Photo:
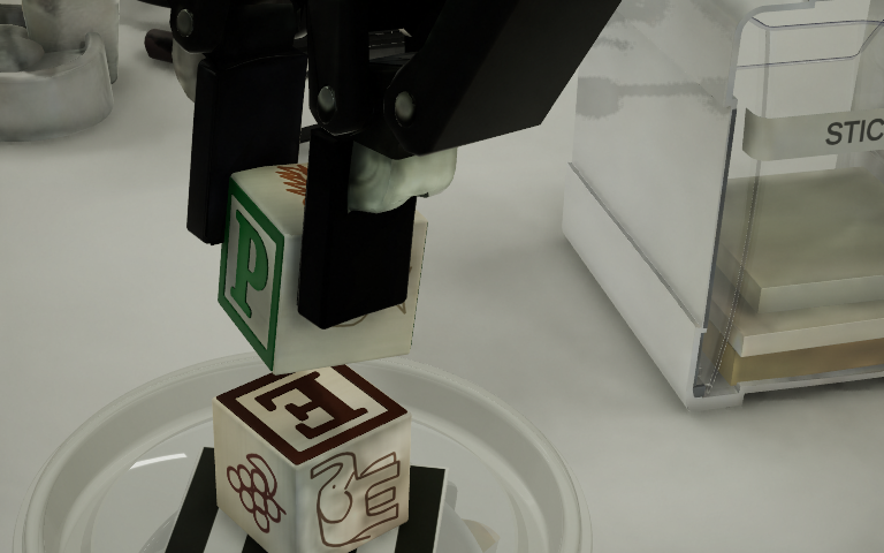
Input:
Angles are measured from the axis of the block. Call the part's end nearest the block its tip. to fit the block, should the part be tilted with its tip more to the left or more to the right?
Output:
right

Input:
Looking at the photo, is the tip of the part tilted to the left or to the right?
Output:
To the left.

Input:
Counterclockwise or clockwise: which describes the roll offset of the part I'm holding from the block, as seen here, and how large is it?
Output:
Clockwise, 13°.

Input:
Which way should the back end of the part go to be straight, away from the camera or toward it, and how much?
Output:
Toward the camera, 4 degrees.

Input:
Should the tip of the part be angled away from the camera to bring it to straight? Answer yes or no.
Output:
yes

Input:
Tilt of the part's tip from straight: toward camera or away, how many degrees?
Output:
Toward, 4°
